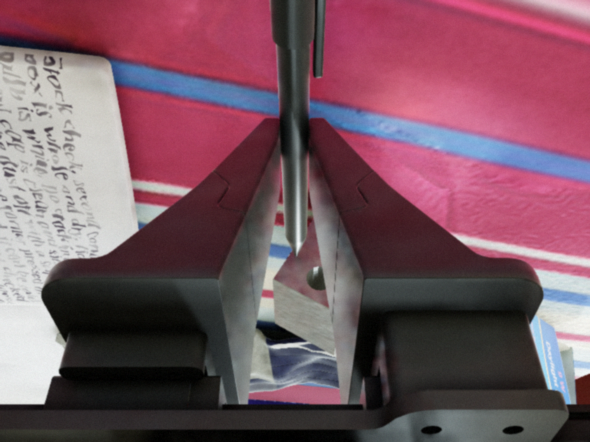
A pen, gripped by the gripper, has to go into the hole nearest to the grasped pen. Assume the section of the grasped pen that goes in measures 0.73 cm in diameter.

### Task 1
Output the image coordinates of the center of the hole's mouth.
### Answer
x=319, y=278

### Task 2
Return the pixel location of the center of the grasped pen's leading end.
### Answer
x=296, y=255

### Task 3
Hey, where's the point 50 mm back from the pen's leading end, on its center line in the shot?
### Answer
x=295, y=172

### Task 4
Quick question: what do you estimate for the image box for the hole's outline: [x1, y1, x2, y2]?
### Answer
[306, 266, 333, 290]

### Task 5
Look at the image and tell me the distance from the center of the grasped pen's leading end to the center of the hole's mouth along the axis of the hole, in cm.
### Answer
0.0 cm

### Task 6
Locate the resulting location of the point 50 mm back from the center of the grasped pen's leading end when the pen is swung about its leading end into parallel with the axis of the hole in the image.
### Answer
x=297, y=170

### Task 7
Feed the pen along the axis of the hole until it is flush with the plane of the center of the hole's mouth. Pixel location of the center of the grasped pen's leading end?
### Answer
x=296, y=255

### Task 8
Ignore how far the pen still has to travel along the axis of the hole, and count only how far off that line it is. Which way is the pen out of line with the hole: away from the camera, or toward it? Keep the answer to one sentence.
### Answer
It is out of line away from the camera.

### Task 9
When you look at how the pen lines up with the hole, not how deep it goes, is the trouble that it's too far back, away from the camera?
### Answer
Yes

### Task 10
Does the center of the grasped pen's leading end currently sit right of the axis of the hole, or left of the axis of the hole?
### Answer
left

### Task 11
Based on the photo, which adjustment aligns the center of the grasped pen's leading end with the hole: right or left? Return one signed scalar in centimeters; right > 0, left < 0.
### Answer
0.9

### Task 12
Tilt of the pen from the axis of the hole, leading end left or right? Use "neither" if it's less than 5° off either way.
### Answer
neither

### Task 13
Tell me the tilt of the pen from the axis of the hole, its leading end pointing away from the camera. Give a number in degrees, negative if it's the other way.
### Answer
1

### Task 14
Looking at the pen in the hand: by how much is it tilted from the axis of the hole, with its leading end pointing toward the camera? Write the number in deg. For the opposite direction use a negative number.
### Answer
-1

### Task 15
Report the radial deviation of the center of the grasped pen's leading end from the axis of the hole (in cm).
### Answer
1.2 cm
